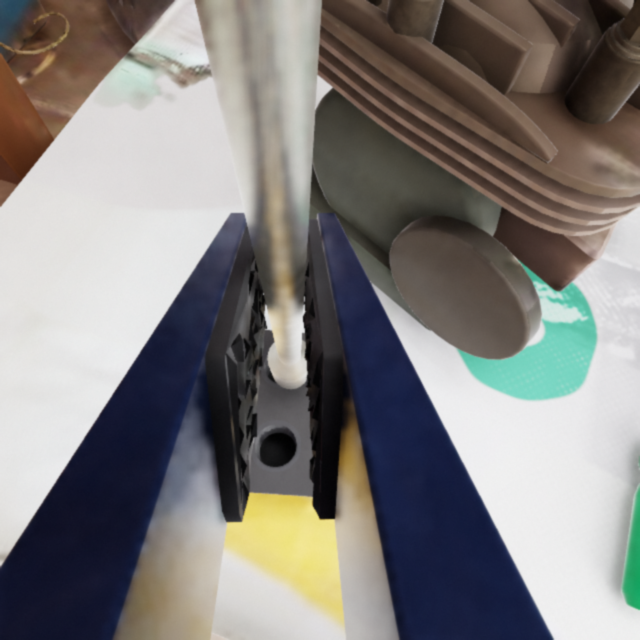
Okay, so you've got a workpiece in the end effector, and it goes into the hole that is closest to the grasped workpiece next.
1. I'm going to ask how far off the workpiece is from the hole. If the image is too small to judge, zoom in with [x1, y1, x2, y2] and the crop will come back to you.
[220, 290, 360, 430]
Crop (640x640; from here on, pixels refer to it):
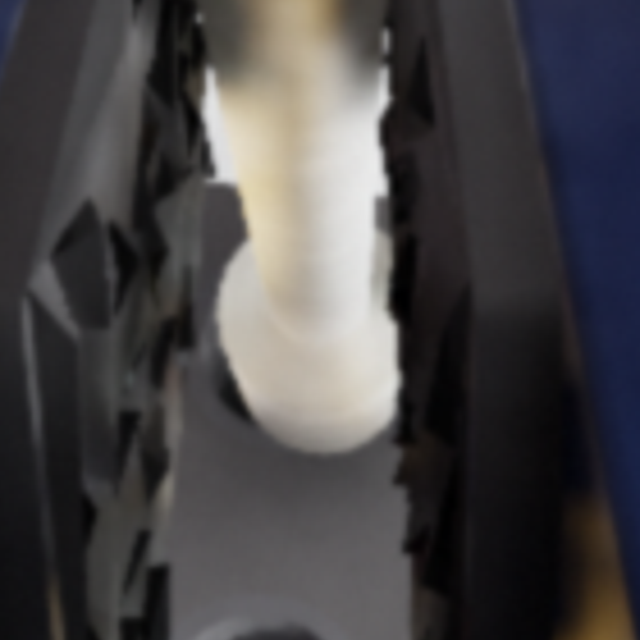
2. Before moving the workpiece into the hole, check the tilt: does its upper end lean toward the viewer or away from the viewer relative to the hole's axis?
toward
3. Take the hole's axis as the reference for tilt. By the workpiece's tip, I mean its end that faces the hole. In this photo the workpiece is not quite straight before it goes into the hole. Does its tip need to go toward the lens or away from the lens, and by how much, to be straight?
Toward the lens, 7.5°
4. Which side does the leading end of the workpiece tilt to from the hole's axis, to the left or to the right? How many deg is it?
right, 1.1 deg
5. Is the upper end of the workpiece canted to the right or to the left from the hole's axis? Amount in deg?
left, 1.1 deg
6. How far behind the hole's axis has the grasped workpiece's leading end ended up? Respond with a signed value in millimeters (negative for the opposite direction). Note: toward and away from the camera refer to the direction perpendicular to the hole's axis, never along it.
-4.6
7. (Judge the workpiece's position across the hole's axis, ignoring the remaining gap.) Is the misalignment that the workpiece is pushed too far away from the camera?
No
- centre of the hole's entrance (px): (291, 344)
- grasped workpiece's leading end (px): (324, 369)
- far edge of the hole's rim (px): (284, 260)
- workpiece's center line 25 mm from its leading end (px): (317, 330)
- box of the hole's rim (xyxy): [201, 261, 380, 430]
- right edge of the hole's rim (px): (379, 336)
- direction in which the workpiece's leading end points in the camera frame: [-0.04, 0.25, 0.97]
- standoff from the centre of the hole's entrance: 5.8 mm
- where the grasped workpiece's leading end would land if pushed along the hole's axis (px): (325, 384)
